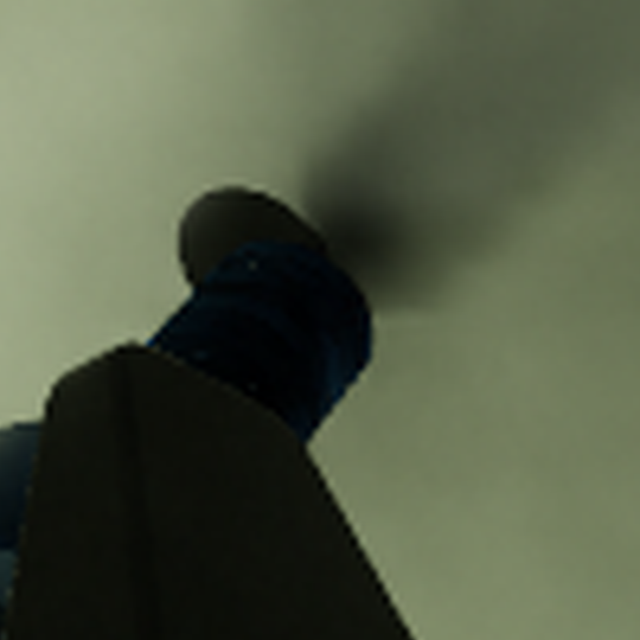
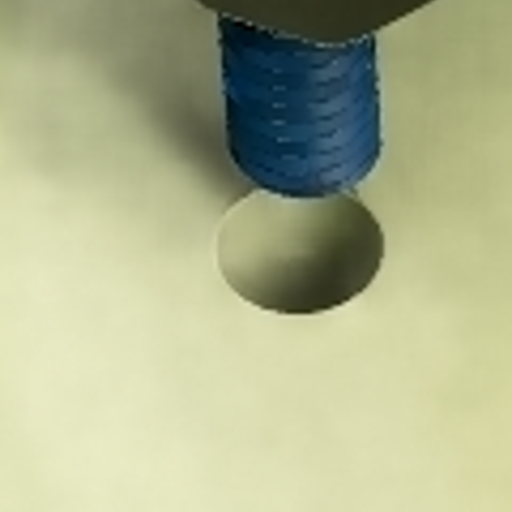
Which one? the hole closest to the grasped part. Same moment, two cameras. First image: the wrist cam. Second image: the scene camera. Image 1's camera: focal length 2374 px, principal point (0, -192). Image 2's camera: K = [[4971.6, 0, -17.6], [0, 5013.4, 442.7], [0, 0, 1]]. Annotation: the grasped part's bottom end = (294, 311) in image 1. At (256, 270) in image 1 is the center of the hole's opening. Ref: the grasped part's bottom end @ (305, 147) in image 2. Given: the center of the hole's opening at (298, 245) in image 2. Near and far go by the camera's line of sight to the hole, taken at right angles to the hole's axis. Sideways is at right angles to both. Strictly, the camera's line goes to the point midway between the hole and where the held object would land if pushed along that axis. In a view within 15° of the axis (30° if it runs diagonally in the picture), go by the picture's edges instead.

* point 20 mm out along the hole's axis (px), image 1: (38, 505)
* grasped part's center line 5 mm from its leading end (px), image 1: (250, 365)
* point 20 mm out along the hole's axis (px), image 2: (292, 1)
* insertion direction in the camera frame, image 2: [0.07, 0.59, 0.80]
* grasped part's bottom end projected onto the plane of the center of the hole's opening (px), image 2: (306, 187)
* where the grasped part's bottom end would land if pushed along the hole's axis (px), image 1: (327, 274)

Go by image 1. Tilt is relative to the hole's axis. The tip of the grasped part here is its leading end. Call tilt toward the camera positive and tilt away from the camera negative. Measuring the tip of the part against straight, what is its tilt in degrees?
-5°

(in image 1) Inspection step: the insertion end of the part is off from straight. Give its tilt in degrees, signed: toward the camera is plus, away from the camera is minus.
-5°

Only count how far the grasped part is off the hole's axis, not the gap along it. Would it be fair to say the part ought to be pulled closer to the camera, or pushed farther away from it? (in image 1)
pushed

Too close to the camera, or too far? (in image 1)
Too close.
